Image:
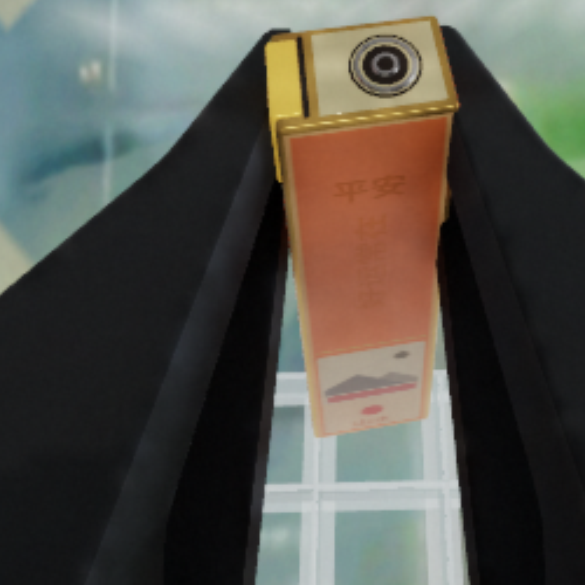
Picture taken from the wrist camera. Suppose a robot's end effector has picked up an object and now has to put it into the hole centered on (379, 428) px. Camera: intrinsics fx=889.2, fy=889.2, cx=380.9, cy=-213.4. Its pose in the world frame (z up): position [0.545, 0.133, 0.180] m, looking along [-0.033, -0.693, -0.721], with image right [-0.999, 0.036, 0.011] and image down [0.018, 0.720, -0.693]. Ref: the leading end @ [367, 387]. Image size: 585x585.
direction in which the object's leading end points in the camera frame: [0.00, 0.79, 0.61]
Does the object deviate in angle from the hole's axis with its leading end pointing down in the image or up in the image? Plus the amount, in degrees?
down, 9°
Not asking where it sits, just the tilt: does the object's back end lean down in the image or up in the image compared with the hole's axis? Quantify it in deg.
up, 9°
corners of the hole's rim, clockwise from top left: [320, 380], [436, 376], [442, 479], [319, 484]
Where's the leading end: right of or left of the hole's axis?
left
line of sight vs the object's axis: 19°
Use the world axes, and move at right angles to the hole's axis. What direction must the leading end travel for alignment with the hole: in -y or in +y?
+y
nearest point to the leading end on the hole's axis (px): [380, 424]
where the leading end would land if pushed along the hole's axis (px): [367, 392]
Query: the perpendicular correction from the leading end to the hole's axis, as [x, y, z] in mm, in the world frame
[-1.8, 4.7, 0.0]
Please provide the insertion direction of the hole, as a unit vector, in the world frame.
[0.00, 0.00, -1.00]
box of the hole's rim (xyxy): [319, 376, 442, 484]
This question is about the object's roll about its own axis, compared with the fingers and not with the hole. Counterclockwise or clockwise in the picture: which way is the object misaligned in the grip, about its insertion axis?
counterclockwise
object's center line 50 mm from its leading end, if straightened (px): [367, 295]
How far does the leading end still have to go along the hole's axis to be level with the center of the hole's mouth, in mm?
Hard to tell when looking along the axis: roughly 0 to 11 mm. A look from the side would help.
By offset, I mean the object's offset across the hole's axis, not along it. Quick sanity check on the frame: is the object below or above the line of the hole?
Above
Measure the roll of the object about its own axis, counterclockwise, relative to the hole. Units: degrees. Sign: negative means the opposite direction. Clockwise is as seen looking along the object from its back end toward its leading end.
7
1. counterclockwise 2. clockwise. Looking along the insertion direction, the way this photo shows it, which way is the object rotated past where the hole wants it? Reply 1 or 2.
1
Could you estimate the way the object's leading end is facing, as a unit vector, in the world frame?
[0.00, 0.15, -0.99]
